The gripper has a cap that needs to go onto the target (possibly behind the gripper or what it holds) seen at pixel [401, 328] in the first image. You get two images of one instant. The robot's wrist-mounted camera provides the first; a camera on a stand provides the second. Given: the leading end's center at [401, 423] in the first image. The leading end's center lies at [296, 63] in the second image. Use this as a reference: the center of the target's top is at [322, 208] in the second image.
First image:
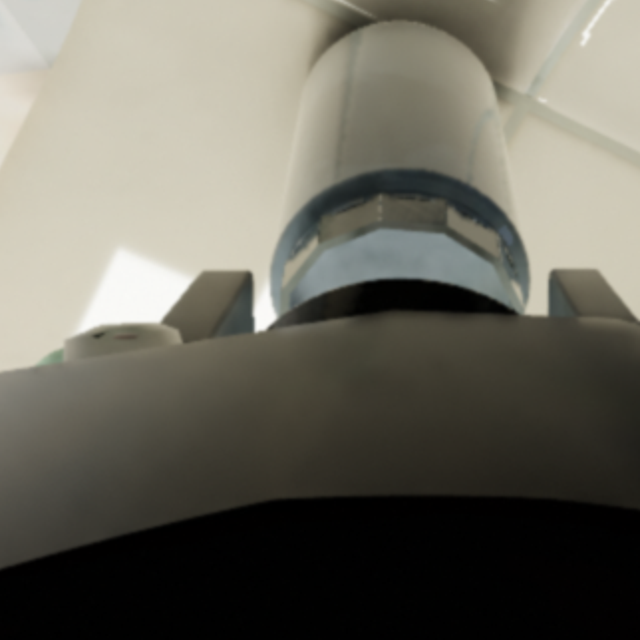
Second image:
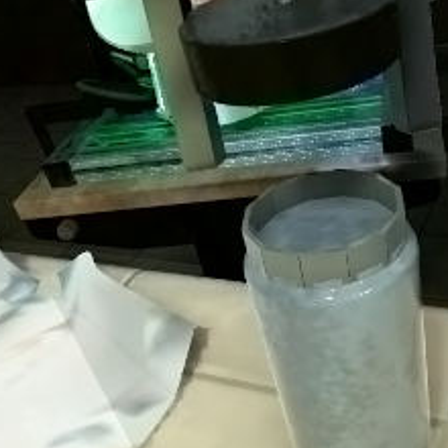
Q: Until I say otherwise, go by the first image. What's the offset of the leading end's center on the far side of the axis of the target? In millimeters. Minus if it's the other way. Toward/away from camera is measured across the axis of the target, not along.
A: -7
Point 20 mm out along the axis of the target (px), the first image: [401, 411]
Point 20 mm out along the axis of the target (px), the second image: [308, 127]
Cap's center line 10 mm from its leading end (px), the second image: [287, 13]
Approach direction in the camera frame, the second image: [0.16, 0.78, 0.61]
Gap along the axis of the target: 31 mm
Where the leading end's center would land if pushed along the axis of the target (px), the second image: [319, 193]
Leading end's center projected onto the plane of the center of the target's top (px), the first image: [400, 289]
